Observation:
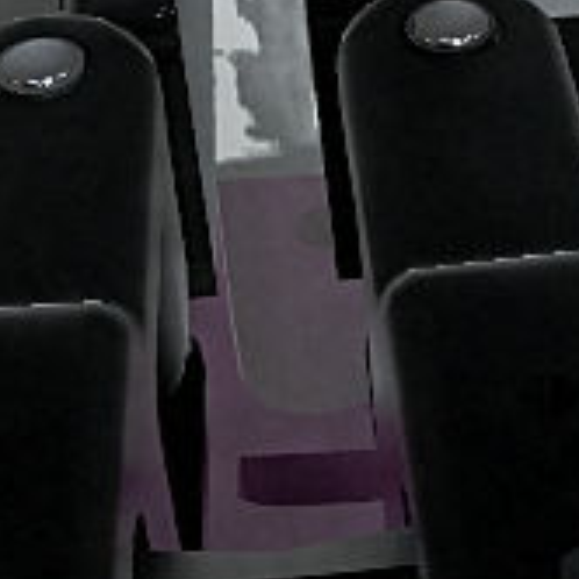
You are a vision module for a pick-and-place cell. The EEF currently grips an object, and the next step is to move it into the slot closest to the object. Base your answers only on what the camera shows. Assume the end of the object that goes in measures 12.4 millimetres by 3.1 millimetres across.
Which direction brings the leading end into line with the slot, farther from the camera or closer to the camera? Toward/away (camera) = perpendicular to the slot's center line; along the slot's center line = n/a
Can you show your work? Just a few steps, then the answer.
Leading end at [316, 405], slot at [326, 477]
Gap along the axis ≈ 6.8 mm
Pushed straight in, it lands at [322, 459]
Its miss has a component of 18.7 px farther from the camera
Scale that way ≈ 8.63 px/mm
Offset = 18.7 / 8.63 = 2.2 mm
Answer: closer
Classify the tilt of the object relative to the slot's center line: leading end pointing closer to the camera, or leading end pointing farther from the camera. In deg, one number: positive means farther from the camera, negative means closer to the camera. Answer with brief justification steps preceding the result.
If it were straight, the object would be seen about 43° from end-on
It's seen about 42° from end-on
Its rear end leans 43 - 42 = 1° closer to the camera, so its leading end points farther from the camera
Answer: 1
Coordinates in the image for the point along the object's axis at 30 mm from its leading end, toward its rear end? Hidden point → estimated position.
[287, 144]
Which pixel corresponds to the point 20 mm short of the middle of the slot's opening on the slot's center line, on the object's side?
[307, 313]
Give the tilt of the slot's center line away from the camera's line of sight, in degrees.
42°
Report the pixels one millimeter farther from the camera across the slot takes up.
8.7
